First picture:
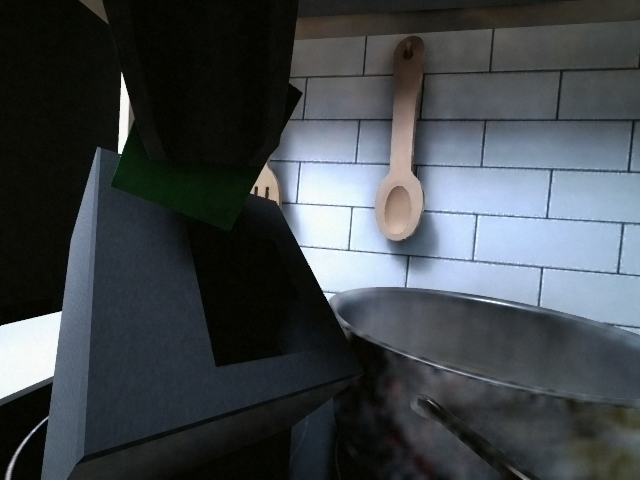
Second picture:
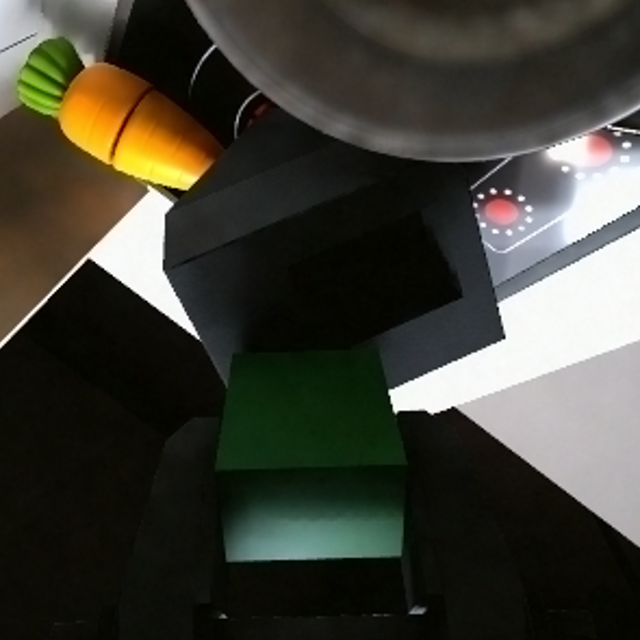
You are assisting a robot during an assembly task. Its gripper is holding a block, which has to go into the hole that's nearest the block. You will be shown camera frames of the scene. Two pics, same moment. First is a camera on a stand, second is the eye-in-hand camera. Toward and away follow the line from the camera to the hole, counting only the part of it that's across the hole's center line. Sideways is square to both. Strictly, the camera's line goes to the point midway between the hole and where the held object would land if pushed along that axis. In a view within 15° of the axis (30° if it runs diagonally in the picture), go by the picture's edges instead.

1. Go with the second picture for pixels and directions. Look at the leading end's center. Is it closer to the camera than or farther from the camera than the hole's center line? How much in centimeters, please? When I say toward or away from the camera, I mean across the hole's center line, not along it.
farther, 1.5 cm
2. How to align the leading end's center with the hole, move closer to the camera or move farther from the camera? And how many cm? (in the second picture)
closer, 1.5 cm
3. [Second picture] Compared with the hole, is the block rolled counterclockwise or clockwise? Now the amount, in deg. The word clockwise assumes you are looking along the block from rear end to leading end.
clockwise, 18 degrees
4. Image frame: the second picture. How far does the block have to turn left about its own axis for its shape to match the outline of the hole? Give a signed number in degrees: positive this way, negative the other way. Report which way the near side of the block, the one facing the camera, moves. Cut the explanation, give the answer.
18
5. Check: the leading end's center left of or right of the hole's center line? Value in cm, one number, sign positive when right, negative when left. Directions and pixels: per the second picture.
-3.1
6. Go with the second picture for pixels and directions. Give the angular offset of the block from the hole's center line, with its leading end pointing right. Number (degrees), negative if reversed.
11
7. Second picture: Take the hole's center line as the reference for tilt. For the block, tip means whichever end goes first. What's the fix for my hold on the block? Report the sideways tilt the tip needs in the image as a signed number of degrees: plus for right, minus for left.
-11°
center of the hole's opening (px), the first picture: (253, 285)
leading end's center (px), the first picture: (184, 185)
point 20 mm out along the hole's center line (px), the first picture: (291, 236)
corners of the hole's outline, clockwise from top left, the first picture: (185, 224), (273, 240), (322, 348), (215, 367)
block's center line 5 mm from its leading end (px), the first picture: (191, 170)
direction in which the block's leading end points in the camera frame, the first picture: [-0.52, 0.80, 0.29]
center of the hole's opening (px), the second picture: (380, 282)
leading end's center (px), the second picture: (306, 391)
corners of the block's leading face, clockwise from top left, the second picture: (232, 353), (378, 348), (375, 427), (239, 431)
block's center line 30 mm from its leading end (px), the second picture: (311, 486)
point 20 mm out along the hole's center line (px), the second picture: (410, 322)
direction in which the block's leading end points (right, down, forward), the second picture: [0.00, -0.39, 0.92]
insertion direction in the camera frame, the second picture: [-0.20, -0.36, 0.91]
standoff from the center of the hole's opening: 0.7 cm
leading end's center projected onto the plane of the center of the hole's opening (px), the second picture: (300, 374)
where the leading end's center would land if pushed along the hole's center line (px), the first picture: (175, 204)
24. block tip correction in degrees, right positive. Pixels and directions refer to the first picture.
-3
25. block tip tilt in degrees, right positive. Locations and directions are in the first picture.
3
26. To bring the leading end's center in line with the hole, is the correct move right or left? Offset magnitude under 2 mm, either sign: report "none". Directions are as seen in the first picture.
right
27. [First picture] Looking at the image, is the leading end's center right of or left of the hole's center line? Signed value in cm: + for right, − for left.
-3.0
